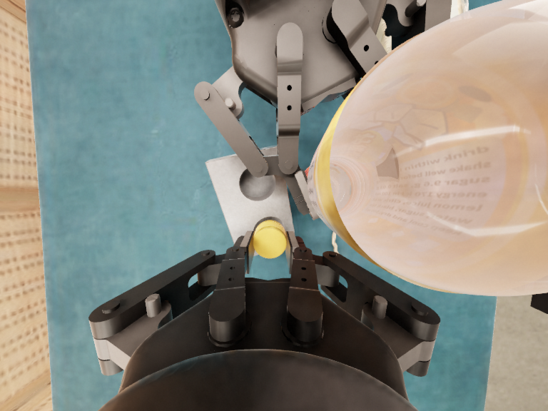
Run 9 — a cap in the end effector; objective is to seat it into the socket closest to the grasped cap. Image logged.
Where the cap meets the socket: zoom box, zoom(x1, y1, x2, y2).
zoom(220, 180, 320, 280)
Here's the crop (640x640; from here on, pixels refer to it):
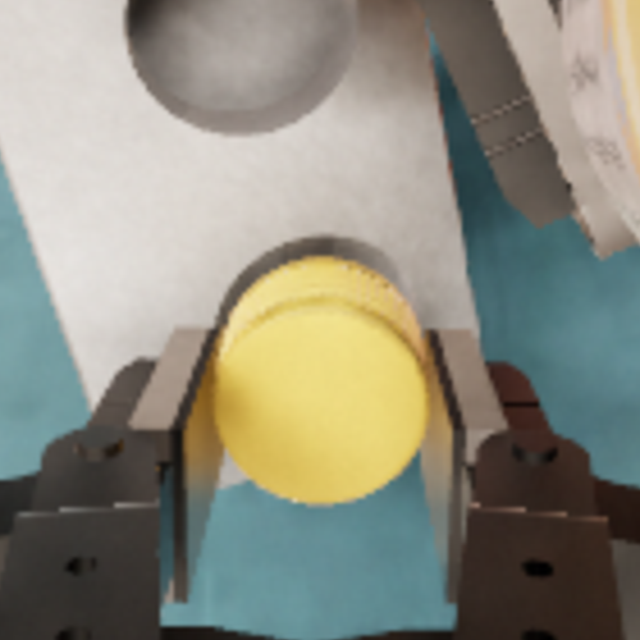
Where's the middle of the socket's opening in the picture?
[318, 330]
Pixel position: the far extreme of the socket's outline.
[348, 410]
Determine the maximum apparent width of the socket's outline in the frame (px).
207
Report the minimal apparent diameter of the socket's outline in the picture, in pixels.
178
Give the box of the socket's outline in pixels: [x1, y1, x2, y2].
[214, 235, 417, 418]
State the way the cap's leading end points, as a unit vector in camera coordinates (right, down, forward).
[-0.01, -0.17, 0.99]
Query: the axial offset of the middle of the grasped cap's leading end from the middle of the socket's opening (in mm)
7.7
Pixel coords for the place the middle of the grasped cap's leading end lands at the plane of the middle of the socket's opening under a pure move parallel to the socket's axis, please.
[314, 329]
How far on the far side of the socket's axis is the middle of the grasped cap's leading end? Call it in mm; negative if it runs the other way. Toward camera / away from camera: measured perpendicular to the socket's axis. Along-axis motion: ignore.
-0.3
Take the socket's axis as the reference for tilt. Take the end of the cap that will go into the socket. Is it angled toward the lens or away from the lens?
Away from the lens
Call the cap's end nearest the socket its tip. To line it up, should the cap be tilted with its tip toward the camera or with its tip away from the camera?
Tilt it 14° with its tip toward the camera.
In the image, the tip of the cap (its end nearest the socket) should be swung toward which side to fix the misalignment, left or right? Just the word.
left
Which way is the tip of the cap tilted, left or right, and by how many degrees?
Right, 7 degrees
